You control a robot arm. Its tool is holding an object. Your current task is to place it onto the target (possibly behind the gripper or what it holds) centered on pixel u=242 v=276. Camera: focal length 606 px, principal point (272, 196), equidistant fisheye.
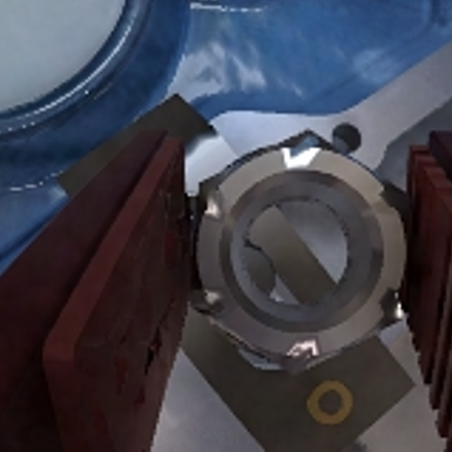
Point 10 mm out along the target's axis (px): (247, 272)
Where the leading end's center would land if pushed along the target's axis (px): (260, 273)
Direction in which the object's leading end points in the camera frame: [0.01, 0.10, 1.00]

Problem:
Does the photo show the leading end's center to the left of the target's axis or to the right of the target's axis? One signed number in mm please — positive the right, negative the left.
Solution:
+3.9

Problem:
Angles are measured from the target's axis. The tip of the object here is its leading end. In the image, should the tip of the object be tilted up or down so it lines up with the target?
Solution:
down

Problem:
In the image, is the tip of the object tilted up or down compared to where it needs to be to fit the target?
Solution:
up

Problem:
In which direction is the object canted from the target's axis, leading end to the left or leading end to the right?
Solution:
Right

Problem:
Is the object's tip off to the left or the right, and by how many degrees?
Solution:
The right, 9.8°
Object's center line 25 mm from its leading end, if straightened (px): (341, 225)
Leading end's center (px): (295, 252)
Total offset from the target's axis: 3.9 mm
